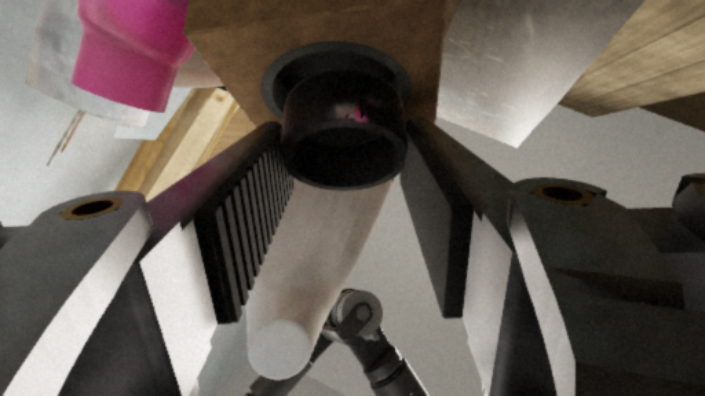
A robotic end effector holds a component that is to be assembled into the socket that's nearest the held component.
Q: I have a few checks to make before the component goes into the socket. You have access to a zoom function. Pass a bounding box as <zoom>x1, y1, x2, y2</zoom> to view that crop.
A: <zoom>210, 10, 440, 240</zoom>
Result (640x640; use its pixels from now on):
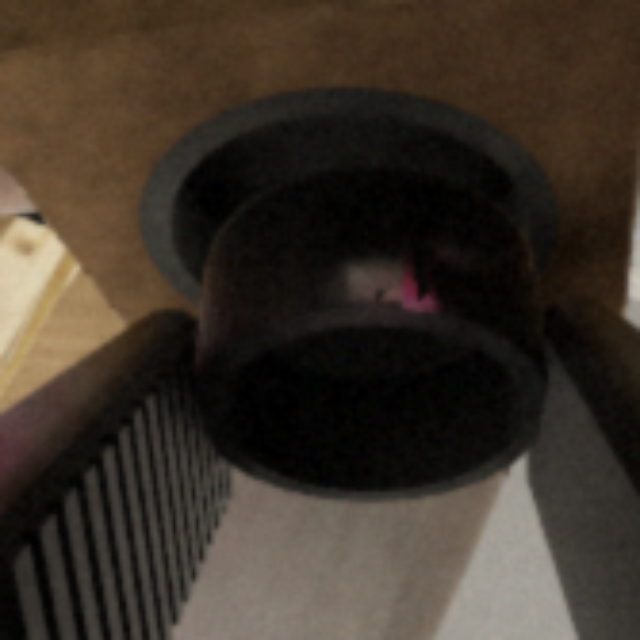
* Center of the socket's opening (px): [350, 243]
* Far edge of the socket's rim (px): [352, 336]
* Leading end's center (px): [371, 282]
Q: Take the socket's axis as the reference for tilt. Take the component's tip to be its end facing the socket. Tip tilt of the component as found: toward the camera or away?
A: As found, the tip is tilted 6° away from the camera.
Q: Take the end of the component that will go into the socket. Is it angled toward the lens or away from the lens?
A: Away from the lens
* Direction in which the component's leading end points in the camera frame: [-0.02, -0.89, 0.45]
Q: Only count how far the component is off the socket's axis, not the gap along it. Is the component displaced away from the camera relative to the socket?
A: Yes
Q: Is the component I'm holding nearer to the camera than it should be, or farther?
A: It's farther than it should be.
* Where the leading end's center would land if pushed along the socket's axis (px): [371, 253]
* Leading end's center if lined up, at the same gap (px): [350, 273]
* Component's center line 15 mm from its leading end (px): [372, 399]
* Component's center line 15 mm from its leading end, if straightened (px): [372, 407]
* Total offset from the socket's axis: 3 mm
